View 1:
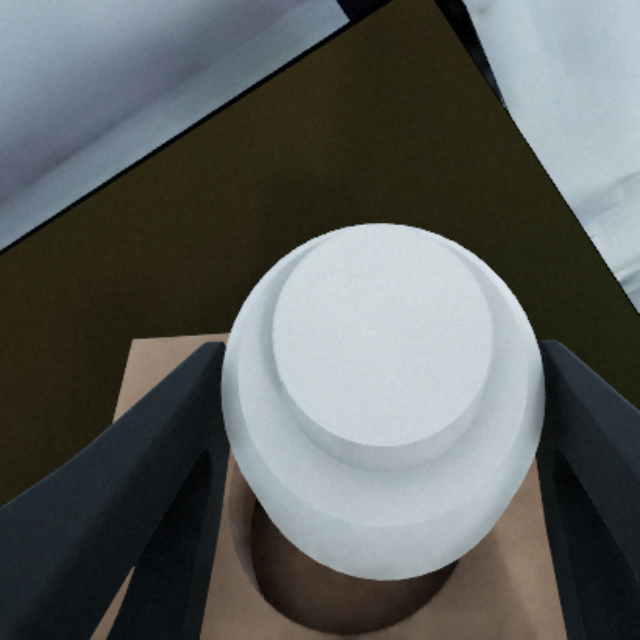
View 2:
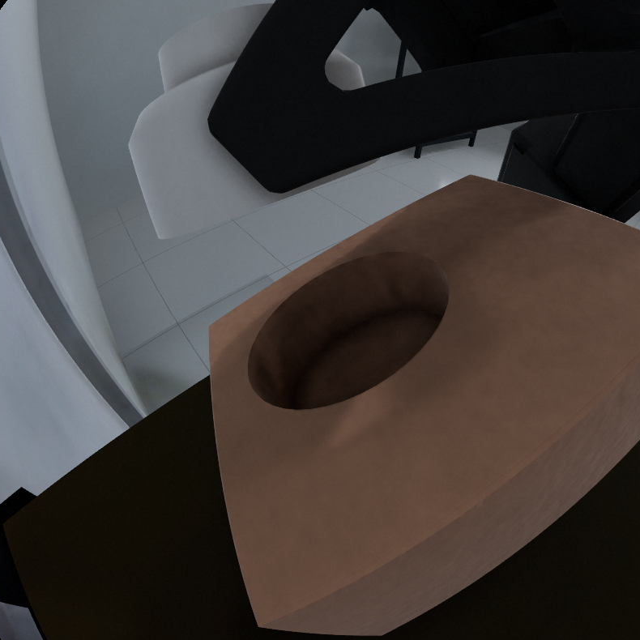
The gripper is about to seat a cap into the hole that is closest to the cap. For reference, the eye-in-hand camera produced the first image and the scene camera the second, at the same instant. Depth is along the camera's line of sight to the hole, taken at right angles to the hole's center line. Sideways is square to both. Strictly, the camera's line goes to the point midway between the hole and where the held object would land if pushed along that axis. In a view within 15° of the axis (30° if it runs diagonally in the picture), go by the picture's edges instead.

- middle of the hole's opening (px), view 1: (349, 484)
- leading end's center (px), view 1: (382, 408)
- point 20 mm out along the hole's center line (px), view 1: (338, 439)
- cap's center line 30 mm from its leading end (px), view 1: (380, 337)
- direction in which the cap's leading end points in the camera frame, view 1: [0.03, 0.55, 0.83]
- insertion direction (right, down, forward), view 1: [0.08, 0.69, 0.72]
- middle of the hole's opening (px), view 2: (340, 317)
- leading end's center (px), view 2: (268, 187)
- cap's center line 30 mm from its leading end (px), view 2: (231, 47)
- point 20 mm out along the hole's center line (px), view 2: (297, 240)
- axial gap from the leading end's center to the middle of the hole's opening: 0.030 m
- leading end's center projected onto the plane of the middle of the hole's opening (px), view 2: (330, 301)
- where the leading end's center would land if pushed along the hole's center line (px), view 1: (392, 482)

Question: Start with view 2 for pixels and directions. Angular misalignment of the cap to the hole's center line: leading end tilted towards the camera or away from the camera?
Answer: towards

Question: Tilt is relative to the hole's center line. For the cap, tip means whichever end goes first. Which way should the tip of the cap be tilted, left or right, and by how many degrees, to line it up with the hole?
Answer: Right, 10 degrees

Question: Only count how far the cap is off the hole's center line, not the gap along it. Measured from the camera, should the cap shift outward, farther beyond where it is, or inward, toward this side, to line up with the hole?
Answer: Inward

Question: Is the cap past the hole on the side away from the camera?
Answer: Yes
